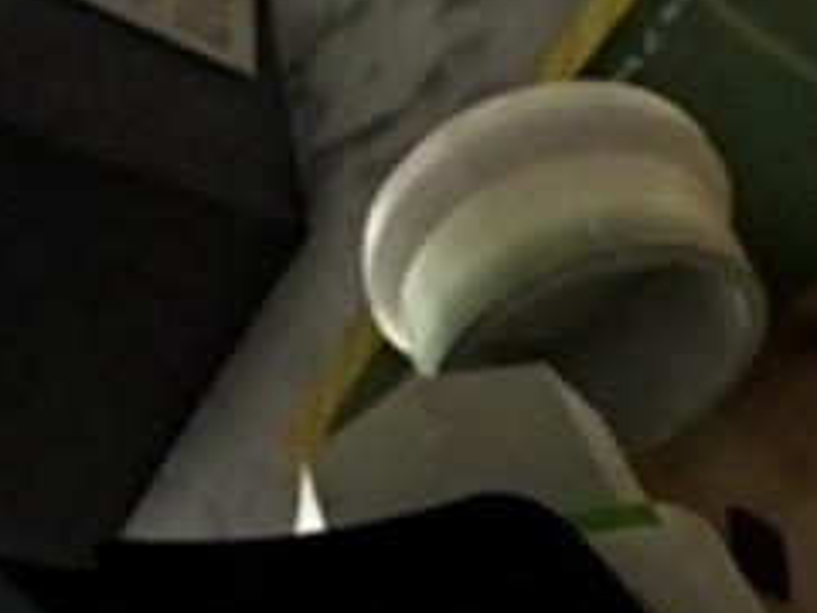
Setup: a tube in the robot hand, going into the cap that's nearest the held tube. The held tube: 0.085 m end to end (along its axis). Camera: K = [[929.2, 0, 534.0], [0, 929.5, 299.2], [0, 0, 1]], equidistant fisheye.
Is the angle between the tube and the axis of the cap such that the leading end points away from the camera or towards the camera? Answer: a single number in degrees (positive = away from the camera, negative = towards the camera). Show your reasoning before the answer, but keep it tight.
If it were straight, the tube would be seen about 59° from end-on
It's seen about 56° from end-on
Its rear end leans 59 - 56 = 3° towards the camera, so its leading end points away from the camera
Final answer: 3
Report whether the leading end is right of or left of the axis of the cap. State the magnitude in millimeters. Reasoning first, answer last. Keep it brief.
Leading end at (449, 477), cap at (604, 375)
Gap along the axis ≈ 6.7 mm
Pushed straight in, it lands at (429, 404)
Its miss has a component of 175.5 px left
Scale that way ≈ 12.77 px/mm
Offset = 175.5 / 12.77 = 13.7 mm
Final answer: 13.7 mm left
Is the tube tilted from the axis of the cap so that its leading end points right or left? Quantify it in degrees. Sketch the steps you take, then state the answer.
Leading end at (449, 477)
10 mm back along its center line: (498, 590)
If it were straight, that would be at (483, 599)
The difference has a component of 17.7 px right
At about 14.85 px/mm, that's 17.7 / 14.85 = 1.2 mm
Its rear end leans asin(1.2 / 10) = 7° that way, so its leading end points left
Final answer: 7° left
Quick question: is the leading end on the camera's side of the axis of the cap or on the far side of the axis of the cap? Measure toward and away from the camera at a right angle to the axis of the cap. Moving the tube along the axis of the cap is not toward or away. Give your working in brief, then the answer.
Leading end at (449, 477), cap at (604, 375)
Gap along the axis ≈ 6.7 mm
Pushed straight in, it lands at (429, 404)
Its miss has a component of 28.4 px towards the camera
Scale that way ≈ 7.26 px/mm
Offset = 28.4 / 7.26 = 3.9 mm
Final answer: camera's side
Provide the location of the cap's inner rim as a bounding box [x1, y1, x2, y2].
[452, 262, 749, 465]
